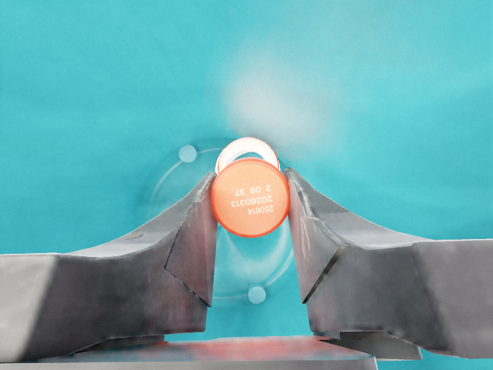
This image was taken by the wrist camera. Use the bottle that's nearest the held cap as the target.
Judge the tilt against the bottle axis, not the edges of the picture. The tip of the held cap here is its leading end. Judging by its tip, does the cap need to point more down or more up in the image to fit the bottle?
down
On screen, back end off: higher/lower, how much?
Lower, 9°
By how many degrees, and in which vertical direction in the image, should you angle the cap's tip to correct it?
9° down
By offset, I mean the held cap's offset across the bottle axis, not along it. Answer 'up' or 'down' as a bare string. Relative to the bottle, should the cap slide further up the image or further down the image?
up
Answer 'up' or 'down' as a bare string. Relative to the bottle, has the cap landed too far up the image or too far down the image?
down
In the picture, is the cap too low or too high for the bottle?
It's too low in the picture.
